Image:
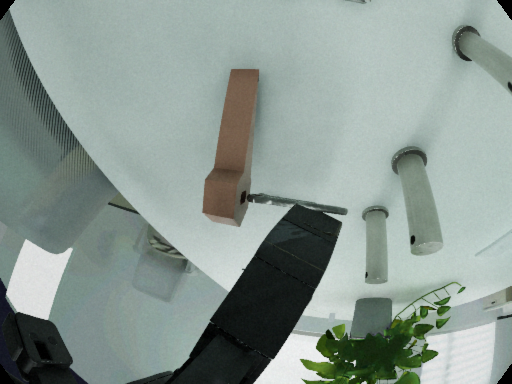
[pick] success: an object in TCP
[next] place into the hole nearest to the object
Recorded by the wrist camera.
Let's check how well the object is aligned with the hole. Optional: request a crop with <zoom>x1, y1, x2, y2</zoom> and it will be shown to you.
<zoom>210, 150, 310, 250</zoom>
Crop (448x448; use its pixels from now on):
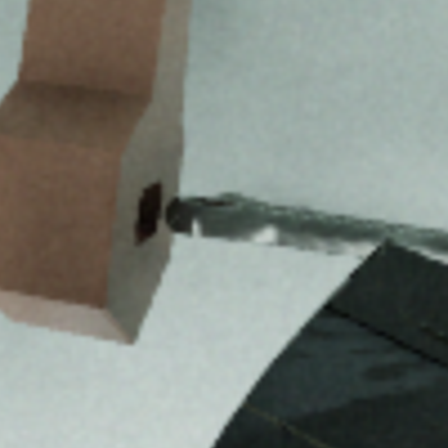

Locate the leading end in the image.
(165, 211)

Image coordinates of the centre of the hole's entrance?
(149, 212)

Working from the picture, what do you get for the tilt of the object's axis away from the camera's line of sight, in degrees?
77

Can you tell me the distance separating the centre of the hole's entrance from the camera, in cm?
11.0 cm

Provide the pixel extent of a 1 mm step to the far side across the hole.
2.1

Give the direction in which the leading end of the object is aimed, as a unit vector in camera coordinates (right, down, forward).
[-0.97, -0.14, 0.18]

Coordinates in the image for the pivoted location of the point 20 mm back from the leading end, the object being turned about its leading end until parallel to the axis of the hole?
(333, 238)

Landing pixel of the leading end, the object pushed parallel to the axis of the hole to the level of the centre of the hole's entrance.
(156, 210)

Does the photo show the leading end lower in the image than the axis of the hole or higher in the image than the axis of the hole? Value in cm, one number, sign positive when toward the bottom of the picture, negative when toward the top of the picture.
0.0

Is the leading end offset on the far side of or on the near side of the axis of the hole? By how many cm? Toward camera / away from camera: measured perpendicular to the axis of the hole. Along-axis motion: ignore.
0.3 cm to the far side

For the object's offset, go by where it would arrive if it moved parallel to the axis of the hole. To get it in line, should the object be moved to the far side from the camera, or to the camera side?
To the camera side, 3 mm.

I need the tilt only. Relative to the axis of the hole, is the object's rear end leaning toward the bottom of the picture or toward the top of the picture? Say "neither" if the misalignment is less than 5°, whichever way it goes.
neither

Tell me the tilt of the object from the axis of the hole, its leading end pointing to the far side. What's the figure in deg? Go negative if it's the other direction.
-1

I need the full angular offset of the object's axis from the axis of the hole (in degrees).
1
